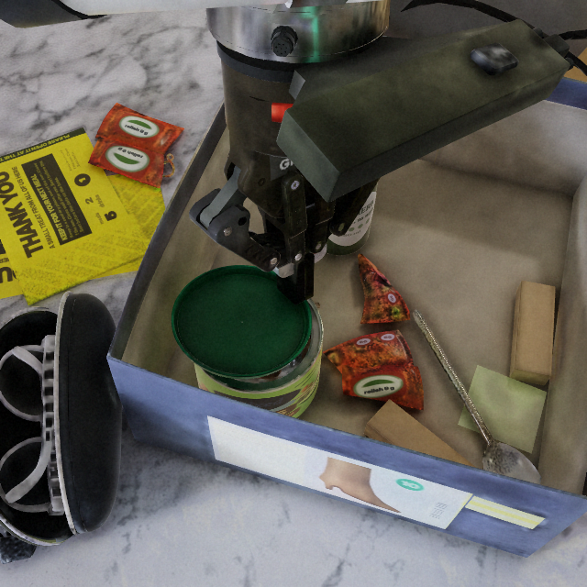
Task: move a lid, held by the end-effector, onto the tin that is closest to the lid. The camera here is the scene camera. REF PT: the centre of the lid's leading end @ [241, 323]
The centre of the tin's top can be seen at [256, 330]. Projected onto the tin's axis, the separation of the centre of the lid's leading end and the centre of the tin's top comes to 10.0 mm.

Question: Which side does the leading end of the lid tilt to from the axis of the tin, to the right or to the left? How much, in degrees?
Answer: left, 5 degrees

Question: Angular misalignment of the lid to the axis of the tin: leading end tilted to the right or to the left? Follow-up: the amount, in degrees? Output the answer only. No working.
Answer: left, 5 degrees

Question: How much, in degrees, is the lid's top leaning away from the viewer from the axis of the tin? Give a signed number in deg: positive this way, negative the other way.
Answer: 7

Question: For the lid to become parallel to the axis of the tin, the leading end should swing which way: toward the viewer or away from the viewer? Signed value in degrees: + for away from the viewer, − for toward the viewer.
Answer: 7

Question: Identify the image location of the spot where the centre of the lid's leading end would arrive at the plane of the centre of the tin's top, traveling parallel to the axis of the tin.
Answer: [242, 330]

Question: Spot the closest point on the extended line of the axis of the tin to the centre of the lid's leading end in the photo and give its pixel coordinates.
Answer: [256, 322]

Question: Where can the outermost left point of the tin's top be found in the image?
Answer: [188, 334]

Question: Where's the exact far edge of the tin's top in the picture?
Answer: [252, 273]

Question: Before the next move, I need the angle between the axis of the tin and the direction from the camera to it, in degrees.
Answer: 29 degrees
